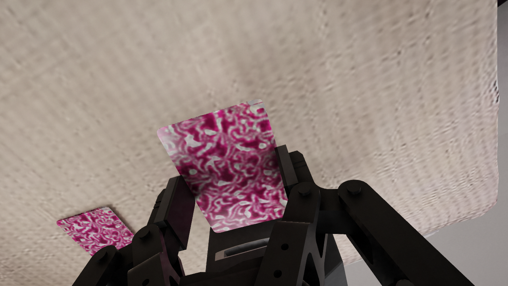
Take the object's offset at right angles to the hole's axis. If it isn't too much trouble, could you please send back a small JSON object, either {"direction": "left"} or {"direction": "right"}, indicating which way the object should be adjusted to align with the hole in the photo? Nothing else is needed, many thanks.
{"direction": "right"}
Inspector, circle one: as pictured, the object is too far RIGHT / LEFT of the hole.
Left
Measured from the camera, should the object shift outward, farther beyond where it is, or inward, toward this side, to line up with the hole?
Inward
